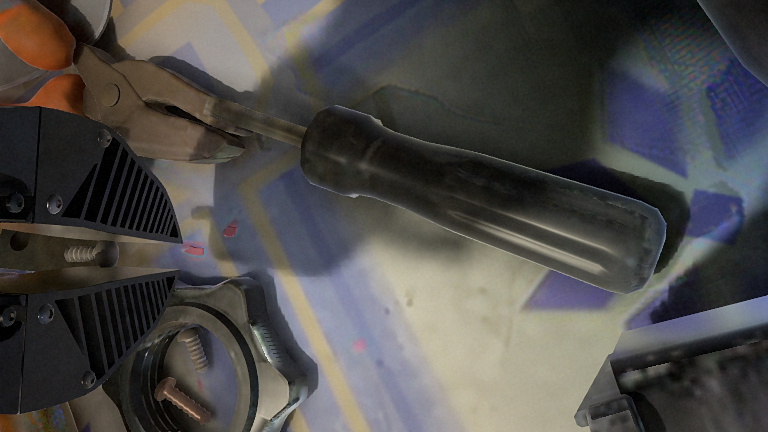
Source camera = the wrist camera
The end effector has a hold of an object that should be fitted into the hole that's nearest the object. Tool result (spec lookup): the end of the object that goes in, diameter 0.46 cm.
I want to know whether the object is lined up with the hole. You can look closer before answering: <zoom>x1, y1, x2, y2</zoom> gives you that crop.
<zoom>0, 170, 150, 320</zoom>
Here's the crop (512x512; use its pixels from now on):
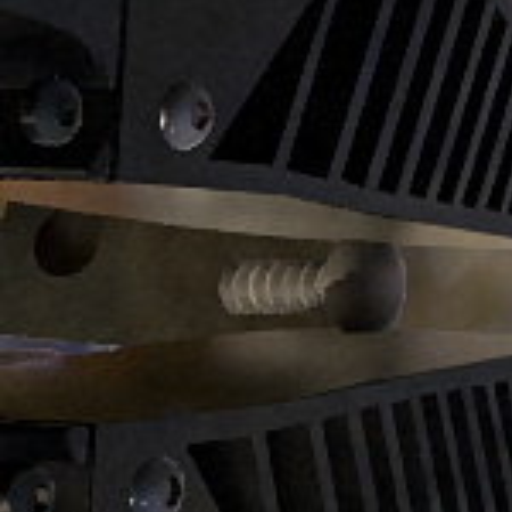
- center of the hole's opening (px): [67, 241]
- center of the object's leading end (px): [219, 287]
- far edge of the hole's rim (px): [97, 251]
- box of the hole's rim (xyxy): [34, 206, 99, 277]
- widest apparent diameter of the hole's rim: 76 px
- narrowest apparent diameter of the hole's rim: 60 px
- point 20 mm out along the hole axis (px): [234, 294]
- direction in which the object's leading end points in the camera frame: [-0.97, 0.03, 0.26]
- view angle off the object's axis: 48.8 deg
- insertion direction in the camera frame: [-0.90, -0.20, 0.38]
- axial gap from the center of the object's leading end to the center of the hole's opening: 19.2 mm
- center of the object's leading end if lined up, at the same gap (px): [227, 291]

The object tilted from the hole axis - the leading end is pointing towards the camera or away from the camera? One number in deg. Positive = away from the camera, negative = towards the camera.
-3.6

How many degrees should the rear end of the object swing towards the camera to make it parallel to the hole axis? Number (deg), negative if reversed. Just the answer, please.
3.6

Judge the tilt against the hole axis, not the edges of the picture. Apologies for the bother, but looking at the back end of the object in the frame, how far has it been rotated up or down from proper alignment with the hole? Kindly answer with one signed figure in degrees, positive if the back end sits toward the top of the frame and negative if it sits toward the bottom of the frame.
+15.0°

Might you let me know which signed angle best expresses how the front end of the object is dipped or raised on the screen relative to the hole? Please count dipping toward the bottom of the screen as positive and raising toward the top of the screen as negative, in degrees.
+15.0°

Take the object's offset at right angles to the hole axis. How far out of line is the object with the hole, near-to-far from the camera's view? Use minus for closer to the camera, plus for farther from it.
-0.9 mm

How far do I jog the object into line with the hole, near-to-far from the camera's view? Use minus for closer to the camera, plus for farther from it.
+0.9 mm
